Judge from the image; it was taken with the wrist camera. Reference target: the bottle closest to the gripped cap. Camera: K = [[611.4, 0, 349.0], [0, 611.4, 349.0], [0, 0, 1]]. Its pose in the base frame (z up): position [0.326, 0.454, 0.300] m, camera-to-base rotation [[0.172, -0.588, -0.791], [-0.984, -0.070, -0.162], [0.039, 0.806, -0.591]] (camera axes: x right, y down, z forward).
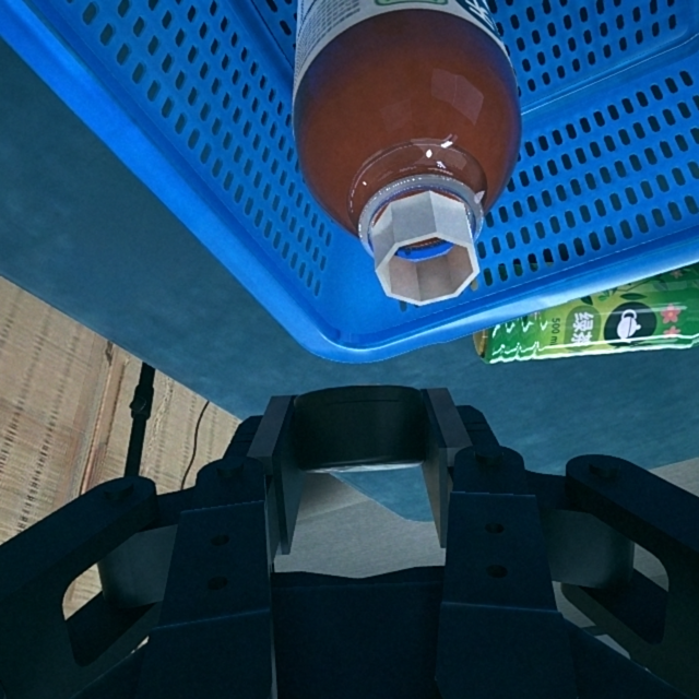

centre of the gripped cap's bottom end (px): (358, 396)
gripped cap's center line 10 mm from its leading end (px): (360, 438)
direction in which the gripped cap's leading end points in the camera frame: [-0.05, -0.97, 0.24]
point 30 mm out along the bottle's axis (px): (444, 375)
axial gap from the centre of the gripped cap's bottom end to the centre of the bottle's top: 23.9 mm
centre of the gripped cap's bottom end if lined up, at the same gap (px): (440, 352)
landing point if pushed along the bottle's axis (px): (353, 318)
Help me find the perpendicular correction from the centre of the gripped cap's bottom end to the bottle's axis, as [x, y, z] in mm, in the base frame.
[19.8, -14.6, 0.0]
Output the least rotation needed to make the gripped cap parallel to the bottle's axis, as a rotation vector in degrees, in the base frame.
[-5, 22, 0]
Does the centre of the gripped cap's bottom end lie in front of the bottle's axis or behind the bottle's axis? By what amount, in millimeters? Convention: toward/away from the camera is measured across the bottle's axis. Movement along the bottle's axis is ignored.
14.7 mm behind
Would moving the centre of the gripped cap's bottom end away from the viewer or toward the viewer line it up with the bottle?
toward
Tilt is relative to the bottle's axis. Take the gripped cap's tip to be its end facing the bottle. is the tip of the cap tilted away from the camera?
no
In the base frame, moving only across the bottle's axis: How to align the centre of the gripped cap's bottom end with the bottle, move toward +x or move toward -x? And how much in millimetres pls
19.8 mm +x
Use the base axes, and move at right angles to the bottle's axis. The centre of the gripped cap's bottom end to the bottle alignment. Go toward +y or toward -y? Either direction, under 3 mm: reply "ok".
-y
